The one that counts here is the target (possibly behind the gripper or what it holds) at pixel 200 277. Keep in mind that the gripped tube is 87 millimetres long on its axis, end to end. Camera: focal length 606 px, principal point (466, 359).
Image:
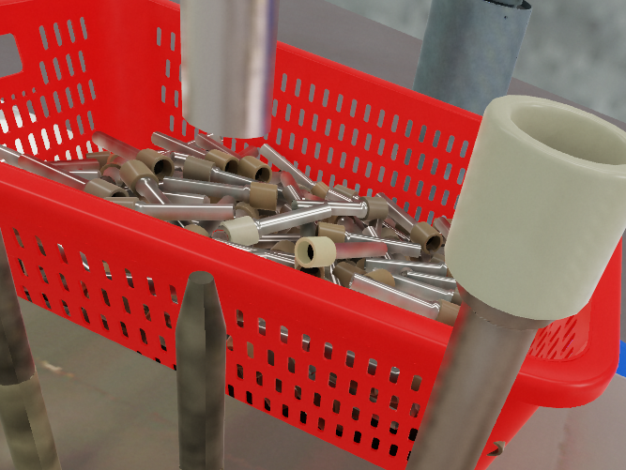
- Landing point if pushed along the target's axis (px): (223, 280)
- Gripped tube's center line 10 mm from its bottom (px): (229, 48)
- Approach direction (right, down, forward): [-0.27, 0.73, 0.63]

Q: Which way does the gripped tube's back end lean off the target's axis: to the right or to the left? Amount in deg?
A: Right, 0.1°

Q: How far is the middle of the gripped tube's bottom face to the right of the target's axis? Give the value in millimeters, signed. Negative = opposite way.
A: 3.7
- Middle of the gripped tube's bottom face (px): (228, 120)
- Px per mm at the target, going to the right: 6.3
